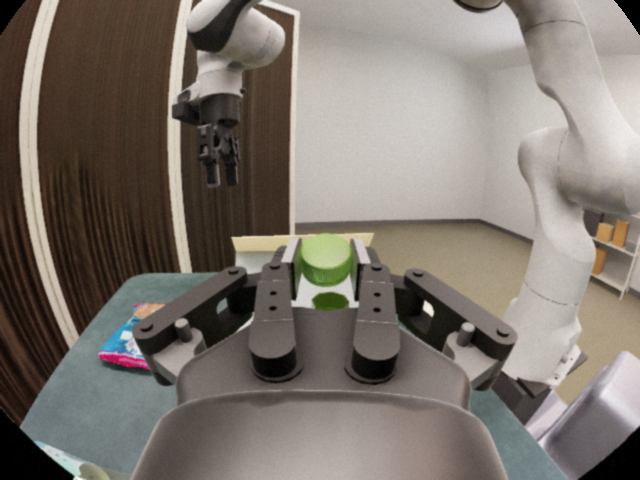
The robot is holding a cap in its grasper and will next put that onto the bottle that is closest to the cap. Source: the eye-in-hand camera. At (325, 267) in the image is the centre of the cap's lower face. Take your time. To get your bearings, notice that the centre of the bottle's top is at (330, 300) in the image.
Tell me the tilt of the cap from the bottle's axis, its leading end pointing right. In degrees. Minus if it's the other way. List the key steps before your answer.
Leading end at (325, 267)
10 mm back along its center line: (325, 256)
If it were straight, that would be at (326, 252)
The difference has a component of 0.3 px left
At about 1.68 px/mm, that's 0.3 / 1.68 = 0.2 mm
Its top leans asin(0.2 / 10) = 1° that way, so its leading end points right
Final answer: 1
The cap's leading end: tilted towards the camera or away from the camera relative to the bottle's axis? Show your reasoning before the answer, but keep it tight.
Leading end at (325, 267)
10 mm back along its center line: (325, 256)
If it were straight, that would be at (326, 252)
The difference has a component of 2.6 px towards the camera
At about 0.61 px/mm, that's 2.6 / 0.61 = 4.3 mm
Its top leans asin(4.3 / 10) = 25° that way, so its leading end points away from the camera
Final answer: Away
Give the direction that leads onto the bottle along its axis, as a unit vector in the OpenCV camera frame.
[-0.02, 0.95, 0.31]
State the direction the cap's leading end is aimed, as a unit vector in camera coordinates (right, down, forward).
[0.01, 0.73, 0.68]
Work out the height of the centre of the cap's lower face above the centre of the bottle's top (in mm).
23.8 mm
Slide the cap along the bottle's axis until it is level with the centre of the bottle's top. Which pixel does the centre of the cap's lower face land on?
(324, 300)
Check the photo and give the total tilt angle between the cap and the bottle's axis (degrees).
25°
